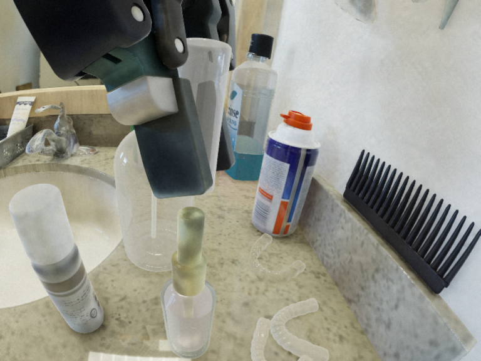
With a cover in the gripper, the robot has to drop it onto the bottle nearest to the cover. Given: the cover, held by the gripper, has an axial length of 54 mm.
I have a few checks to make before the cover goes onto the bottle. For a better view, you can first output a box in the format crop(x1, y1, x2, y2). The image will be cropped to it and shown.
crop(40, 80, 250, 290)
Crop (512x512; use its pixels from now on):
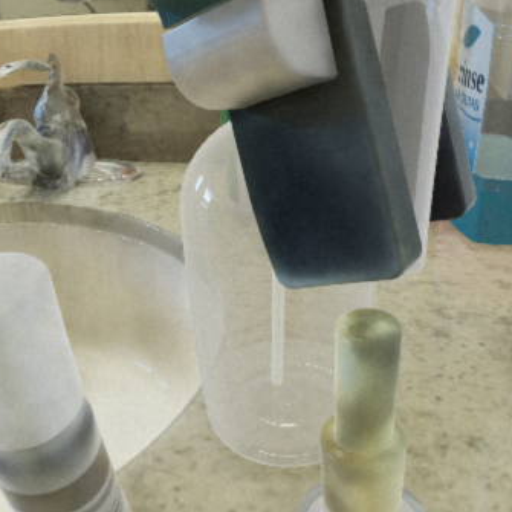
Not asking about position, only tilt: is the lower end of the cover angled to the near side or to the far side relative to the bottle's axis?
near side
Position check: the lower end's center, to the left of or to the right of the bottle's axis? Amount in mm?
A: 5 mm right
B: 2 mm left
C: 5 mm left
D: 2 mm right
B
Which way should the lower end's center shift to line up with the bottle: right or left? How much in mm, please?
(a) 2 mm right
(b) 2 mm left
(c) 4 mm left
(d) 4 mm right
a
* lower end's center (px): (361, 255)
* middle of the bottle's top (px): (369, 323)
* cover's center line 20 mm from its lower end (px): (369, 134)
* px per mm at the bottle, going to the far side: 3.2
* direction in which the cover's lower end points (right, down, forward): [-0.14, 0.92, 0.37]
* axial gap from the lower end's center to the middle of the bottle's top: 13 mm
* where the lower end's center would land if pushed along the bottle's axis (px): (358, 323)
